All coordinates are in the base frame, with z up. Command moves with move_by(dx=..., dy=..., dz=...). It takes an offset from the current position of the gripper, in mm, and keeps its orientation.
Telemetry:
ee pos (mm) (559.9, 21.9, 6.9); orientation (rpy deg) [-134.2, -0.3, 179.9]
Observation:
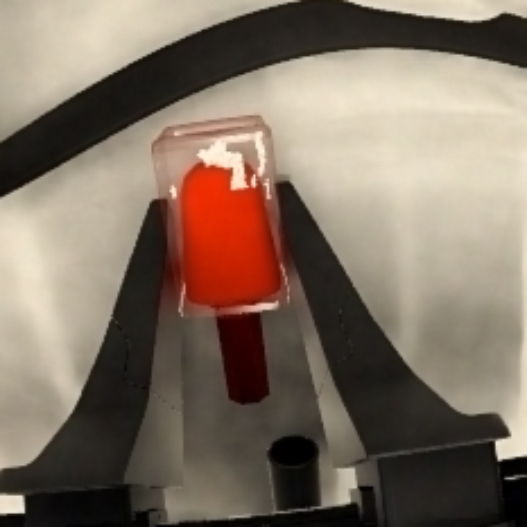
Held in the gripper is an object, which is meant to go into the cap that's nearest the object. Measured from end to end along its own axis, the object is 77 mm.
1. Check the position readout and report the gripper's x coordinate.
559.9

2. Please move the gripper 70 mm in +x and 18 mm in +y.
move_by(dx=70.0, dy=18.0, dz=0.0)
